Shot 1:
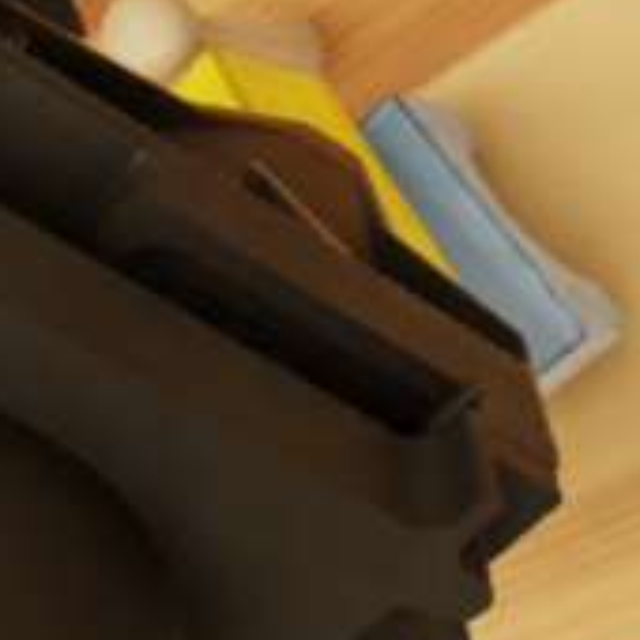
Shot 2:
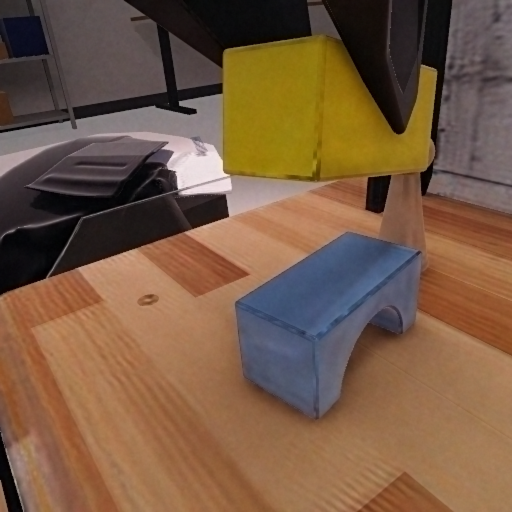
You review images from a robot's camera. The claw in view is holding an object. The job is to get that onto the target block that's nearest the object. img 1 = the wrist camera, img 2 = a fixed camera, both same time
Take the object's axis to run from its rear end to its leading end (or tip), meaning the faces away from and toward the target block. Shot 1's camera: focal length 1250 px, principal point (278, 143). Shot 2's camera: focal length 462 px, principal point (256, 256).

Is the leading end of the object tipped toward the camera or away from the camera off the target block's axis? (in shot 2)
toward
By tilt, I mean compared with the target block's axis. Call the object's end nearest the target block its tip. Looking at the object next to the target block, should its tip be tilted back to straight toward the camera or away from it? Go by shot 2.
Its tip should be tilted back away from the camera.
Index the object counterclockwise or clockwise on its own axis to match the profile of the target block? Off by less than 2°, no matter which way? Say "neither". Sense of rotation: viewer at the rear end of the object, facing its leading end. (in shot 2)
neither
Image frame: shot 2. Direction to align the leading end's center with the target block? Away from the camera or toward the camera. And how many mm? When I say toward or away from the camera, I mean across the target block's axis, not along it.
away, 0.5 mm
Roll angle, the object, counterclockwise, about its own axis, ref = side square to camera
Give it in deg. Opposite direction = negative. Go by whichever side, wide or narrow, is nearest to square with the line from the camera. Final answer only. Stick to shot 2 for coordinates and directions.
-32
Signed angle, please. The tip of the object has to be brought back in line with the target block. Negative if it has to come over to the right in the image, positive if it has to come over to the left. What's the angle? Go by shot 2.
-3°
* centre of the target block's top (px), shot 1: (429, 257)
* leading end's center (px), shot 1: (353, 260)
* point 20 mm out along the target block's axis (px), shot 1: (383, 258)
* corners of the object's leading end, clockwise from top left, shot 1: (325, 80), (506, 346), (383, 462), (229, 191)
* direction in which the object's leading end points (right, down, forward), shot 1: [0.67, 0.18, 0.72]
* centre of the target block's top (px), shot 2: (334, 273)
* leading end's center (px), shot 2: (334, 172)
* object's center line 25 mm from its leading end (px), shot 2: (340, 77)
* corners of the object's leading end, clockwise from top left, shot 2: (220, 174), (345, 166), (428, 171), (316, 183)
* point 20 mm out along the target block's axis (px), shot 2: (334, 214)
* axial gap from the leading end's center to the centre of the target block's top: 32.7 mm
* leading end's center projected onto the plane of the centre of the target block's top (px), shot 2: (334, 274)
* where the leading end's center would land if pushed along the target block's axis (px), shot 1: (432, 257)
